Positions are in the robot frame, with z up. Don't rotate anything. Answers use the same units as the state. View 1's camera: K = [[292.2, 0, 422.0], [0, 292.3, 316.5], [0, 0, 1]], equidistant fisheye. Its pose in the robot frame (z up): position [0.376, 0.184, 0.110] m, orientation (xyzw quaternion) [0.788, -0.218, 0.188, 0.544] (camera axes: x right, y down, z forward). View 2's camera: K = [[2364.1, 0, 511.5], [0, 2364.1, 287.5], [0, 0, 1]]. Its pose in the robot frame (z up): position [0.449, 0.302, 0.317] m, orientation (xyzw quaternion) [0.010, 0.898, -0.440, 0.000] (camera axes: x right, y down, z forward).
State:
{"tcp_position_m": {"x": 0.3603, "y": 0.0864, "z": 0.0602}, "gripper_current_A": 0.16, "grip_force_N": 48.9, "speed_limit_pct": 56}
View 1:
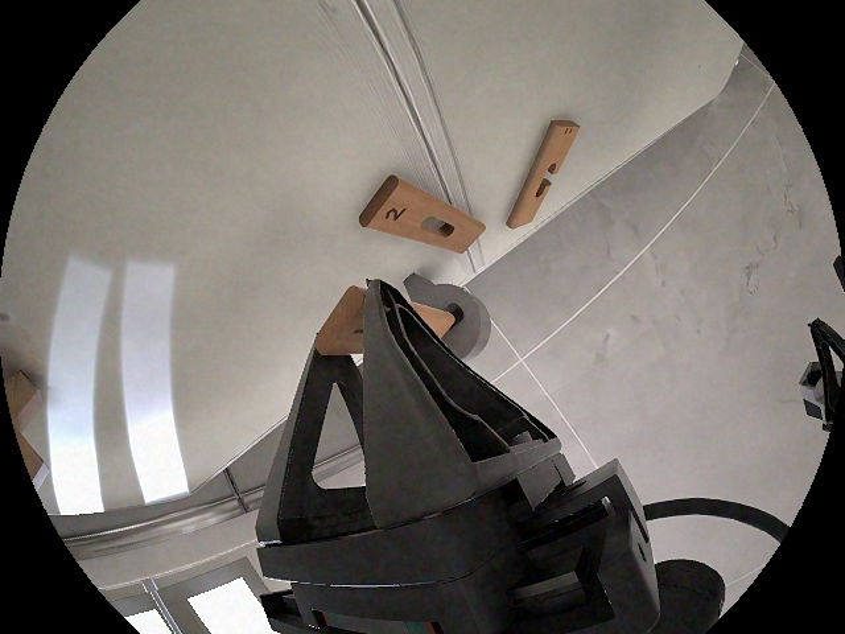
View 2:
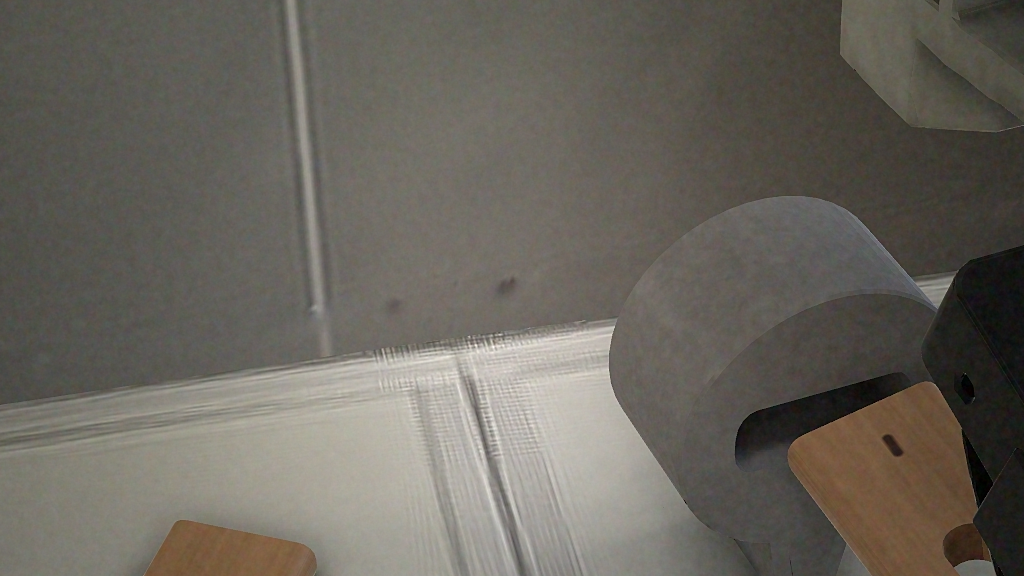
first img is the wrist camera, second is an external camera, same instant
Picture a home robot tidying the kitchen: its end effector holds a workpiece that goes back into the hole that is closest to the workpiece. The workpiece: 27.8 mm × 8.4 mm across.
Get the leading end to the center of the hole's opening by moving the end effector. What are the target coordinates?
{"x": 0.3656, "y": 0.0791, "z": 0.0551}
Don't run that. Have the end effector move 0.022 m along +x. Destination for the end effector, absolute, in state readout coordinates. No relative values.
{"x": 0.3823, "y": 0.0864, "z": 0.0602}
